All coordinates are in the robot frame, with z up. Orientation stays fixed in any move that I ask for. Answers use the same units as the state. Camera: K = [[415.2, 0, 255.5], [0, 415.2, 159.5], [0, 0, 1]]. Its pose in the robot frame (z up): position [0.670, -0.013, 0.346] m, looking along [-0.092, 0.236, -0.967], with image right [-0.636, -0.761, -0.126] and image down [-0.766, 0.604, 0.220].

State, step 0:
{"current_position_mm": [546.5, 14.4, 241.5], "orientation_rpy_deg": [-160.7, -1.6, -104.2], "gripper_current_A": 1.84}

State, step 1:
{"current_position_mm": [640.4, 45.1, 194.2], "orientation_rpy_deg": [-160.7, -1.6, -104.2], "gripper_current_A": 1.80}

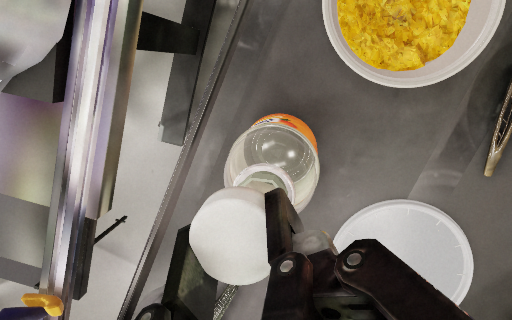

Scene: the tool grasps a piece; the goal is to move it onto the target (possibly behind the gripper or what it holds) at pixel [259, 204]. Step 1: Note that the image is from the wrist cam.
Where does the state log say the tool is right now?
[640.4, 45.1, 194.2]
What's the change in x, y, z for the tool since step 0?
[93.9, 30.7, -47.3]
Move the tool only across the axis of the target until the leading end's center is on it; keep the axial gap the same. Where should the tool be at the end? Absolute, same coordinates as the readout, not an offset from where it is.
[633.6, 49.3, 194.2]
